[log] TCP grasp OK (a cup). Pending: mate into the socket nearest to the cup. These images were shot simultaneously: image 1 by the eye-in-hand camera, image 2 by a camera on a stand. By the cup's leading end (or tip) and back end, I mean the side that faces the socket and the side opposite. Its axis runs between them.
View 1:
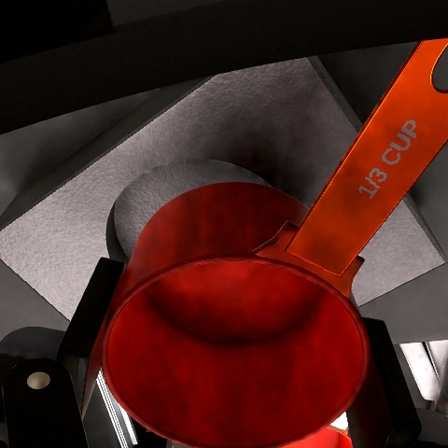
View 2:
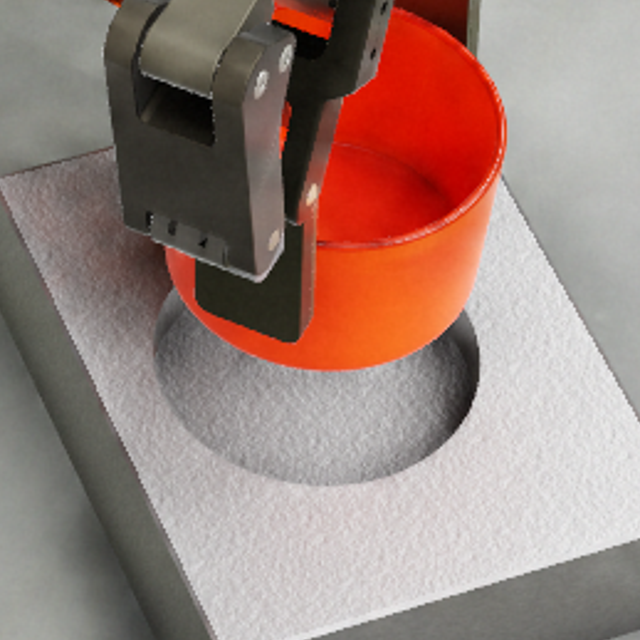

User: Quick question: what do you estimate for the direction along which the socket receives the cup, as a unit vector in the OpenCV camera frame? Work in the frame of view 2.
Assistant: [-0.09, 0.63, 0.78]

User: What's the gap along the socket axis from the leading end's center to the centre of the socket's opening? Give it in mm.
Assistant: 15.6 mm

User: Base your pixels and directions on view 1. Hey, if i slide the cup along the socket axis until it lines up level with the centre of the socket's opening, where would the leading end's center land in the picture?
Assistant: (235,237)

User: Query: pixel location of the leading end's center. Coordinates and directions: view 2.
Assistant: (320,256)

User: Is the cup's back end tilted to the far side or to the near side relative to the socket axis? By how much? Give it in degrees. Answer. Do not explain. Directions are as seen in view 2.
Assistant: far side, 1 deg

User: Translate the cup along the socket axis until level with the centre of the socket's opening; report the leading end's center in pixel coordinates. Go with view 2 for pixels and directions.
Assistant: (314,307)

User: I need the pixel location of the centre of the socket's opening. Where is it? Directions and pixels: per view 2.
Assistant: (316,354)

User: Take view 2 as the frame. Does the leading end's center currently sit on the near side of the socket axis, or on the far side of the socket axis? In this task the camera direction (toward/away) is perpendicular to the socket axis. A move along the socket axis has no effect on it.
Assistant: far side

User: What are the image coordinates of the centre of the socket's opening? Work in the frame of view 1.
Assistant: (201,245)

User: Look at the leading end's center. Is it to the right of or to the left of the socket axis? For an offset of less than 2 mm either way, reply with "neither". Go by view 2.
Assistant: neither

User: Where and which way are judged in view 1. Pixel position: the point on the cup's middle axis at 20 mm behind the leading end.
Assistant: (234,311)

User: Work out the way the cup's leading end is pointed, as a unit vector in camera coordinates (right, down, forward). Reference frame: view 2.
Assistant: [-0.08, 0.64, 0.76]

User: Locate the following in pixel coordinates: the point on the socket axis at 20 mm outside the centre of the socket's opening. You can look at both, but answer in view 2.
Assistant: (324,288)

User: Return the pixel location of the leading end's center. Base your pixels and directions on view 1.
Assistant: (234,266)

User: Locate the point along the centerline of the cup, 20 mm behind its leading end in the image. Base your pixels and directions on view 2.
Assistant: (328,187)

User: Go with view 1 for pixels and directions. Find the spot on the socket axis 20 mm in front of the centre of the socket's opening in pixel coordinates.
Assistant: (196,283)
